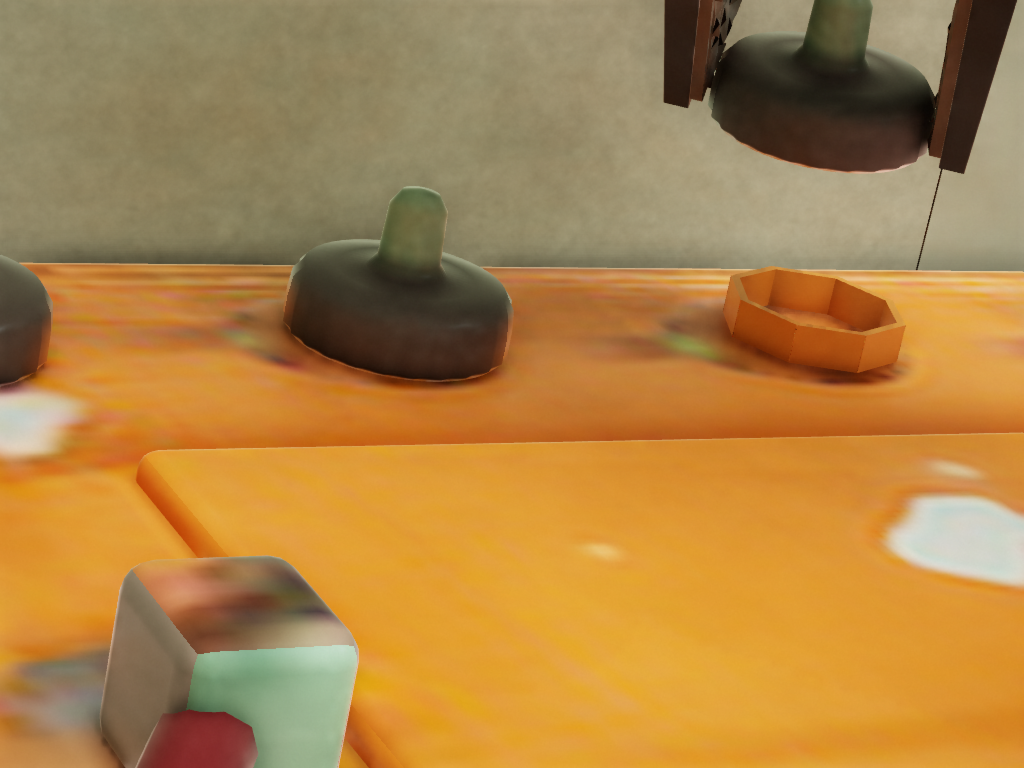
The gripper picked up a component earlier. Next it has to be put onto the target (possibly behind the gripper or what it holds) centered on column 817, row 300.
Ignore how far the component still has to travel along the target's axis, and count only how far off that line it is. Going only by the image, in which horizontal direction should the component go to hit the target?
Rightward

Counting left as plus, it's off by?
7 mm

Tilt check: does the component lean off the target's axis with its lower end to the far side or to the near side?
Far side

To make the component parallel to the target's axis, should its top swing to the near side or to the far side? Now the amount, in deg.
Far side, 6 degrees

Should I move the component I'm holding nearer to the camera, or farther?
I should move it farther.

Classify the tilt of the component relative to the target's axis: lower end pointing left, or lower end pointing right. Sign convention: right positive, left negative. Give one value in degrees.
+1

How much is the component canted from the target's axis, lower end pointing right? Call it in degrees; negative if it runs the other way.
+1

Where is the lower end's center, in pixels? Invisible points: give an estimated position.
(817, 129)

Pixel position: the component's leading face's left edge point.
(707, 106)

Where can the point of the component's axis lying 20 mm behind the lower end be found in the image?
(841, 12)

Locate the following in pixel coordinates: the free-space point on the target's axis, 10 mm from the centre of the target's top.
(831, 244)

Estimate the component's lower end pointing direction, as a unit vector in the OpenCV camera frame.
[-0.15, 0.88, 0.45]

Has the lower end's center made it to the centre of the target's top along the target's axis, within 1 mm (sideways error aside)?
No

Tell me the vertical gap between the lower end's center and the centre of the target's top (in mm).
32 mm

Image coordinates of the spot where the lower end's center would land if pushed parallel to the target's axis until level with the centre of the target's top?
(773, 316)

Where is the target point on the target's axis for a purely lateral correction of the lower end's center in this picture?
(861, 117)
